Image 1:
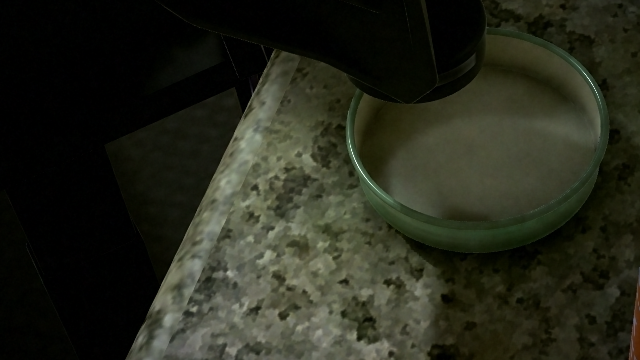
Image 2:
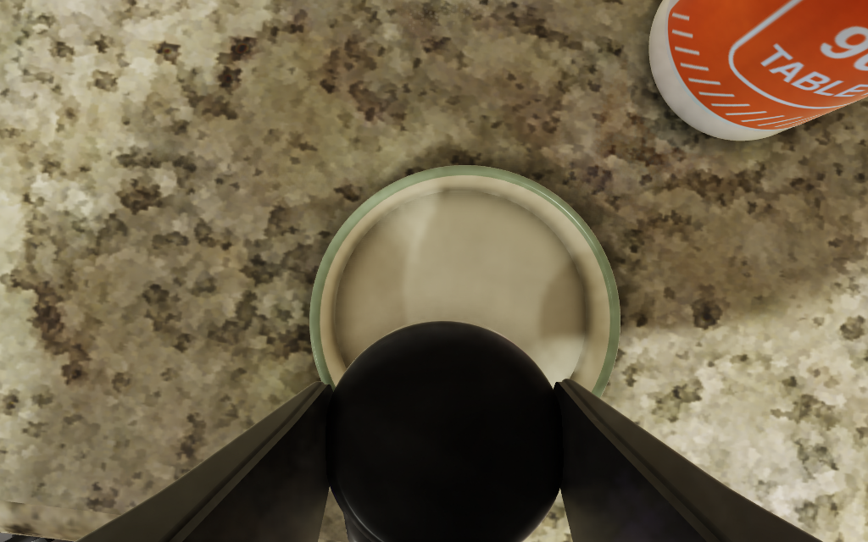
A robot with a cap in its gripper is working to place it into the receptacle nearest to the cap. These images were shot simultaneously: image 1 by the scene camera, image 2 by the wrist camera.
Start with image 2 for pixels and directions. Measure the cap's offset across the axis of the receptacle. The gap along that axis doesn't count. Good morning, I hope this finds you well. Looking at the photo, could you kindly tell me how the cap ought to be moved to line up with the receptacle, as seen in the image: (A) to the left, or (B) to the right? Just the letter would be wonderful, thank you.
B

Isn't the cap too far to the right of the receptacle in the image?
No

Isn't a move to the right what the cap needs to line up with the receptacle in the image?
Yes

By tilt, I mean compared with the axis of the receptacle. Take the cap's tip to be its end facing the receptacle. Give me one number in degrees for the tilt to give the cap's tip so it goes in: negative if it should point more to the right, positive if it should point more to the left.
+4°

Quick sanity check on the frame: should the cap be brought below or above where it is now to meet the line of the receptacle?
Above
